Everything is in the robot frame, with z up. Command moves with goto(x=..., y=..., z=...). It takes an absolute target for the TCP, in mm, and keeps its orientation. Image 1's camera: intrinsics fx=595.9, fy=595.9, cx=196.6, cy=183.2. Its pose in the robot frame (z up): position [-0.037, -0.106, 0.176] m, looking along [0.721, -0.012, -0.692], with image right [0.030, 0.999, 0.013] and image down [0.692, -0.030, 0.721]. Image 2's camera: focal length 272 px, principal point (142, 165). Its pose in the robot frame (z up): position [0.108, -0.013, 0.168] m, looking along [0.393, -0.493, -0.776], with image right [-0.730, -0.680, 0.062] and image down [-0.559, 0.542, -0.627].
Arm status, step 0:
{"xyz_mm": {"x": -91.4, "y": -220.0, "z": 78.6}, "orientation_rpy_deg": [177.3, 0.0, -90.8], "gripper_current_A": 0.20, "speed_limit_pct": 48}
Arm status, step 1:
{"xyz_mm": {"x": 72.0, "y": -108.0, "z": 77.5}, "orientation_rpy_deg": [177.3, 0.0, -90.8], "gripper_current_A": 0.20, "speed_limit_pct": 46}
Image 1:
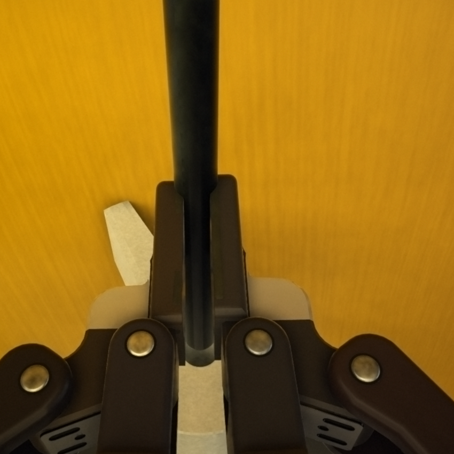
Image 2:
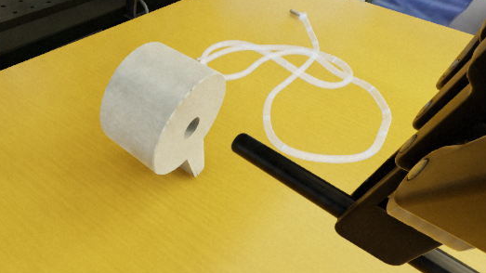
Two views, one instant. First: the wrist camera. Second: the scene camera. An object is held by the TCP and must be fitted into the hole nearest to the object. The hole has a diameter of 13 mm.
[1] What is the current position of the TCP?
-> {"x": 72.0, "y": -108.0, "z": 77.5}
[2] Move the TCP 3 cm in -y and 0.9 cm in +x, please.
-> goto(x=81.0, y=-138.0, z=77.5)
